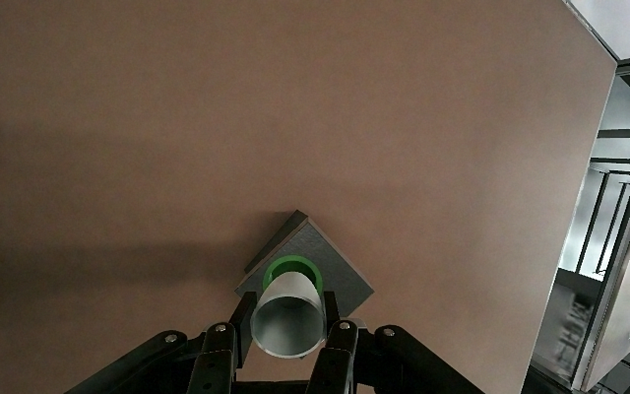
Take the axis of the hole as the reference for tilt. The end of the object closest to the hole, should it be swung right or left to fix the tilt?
It should be swung right.
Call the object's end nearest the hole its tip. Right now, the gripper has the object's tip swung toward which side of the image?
Left
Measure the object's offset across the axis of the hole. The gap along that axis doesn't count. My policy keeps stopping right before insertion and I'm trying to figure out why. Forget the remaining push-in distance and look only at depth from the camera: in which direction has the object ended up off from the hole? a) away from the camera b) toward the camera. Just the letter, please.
b
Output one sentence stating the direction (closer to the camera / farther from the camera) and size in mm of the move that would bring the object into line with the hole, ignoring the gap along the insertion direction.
Move it 12.1 mm farther from the camera.
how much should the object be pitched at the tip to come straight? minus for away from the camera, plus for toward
-12°
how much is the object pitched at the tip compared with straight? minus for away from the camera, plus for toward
+12°
